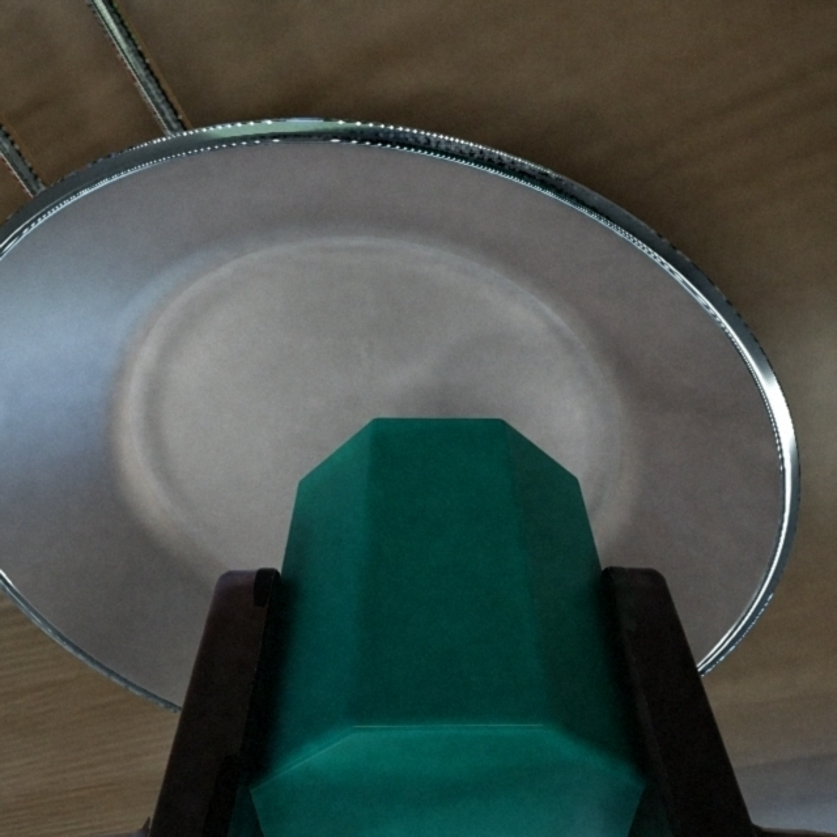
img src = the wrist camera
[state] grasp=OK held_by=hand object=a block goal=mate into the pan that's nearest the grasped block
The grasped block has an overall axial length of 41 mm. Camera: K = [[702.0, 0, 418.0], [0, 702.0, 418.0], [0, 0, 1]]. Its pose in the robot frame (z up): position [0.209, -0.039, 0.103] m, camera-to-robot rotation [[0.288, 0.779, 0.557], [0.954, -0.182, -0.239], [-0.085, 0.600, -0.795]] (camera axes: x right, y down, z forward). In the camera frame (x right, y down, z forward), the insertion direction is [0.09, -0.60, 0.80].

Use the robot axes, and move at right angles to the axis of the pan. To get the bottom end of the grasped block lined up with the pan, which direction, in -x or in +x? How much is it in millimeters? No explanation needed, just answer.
+x, 12.0 mm
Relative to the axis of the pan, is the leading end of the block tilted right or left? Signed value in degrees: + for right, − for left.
-5
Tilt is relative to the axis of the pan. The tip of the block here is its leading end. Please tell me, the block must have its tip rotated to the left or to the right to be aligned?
To the right.
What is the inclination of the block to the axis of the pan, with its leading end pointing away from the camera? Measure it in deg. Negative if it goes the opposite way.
-1
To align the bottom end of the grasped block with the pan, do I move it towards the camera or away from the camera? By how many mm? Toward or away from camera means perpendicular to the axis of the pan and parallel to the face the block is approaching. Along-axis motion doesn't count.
away, 18.4 mm
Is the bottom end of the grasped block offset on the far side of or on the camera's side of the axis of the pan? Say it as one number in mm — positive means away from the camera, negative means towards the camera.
-18.4
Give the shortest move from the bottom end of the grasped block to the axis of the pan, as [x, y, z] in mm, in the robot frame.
[12.0, -18.2, 0.0]
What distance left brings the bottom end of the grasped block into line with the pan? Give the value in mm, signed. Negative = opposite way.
11.7
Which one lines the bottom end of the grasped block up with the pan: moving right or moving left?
left
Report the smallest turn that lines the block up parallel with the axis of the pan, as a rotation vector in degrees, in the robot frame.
[4, -3, 0]
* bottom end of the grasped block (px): [437, 516]
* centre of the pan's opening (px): [354, 555]
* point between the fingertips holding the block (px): [441, 608]
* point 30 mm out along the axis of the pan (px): [317, 727]
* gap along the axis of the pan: 6.6 mm
